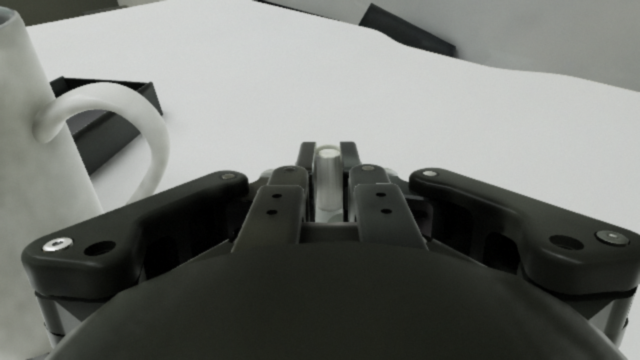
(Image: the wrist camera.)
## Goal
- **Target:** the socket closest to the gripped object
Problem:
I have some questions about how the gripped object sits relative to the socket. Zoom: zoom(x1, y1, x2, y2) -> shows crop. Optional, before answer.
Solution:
zoom(270, 120, 410, 260)
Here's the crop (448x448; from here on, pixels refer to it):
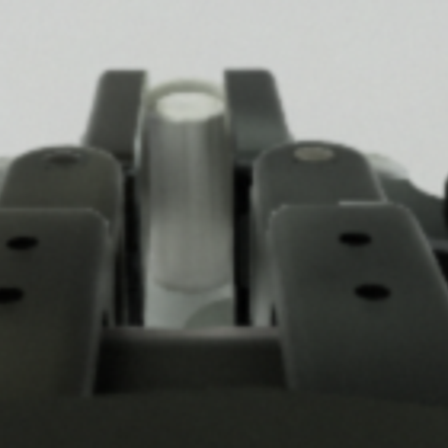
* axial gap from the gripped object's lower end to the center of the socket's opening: 12 mm
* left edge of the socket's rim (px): (181, 338)

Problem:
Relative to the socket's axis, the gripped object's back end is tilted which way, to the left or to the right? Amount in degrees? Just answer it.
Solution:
0°
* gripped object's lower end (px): (192, 266)
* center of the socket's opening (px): (241, 337)

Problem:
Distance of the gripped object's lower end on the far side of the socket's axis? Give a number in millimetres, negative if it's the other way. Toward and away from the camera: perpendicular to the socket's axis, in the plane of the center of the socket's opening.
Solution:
+2

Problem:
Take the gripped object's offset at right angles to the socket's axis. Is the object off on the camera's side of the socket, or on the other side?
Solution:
the other side
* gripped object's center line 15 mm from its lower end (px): (189, 179)
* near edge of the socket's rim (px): (243, 382)
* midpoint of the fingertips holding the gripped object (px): (187, 143)

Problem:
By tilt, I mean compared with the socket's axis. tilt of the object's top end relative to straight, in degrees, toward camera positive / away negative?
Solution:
-6°

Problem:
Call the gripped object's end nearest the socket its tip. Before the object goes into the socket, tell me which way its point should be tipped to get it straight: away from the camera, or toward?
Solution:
Away
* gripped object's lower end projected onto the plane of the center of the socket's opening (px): (194, 327)
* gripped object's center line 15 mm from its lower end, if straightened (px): (190, 184)
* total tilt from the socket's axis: 6°
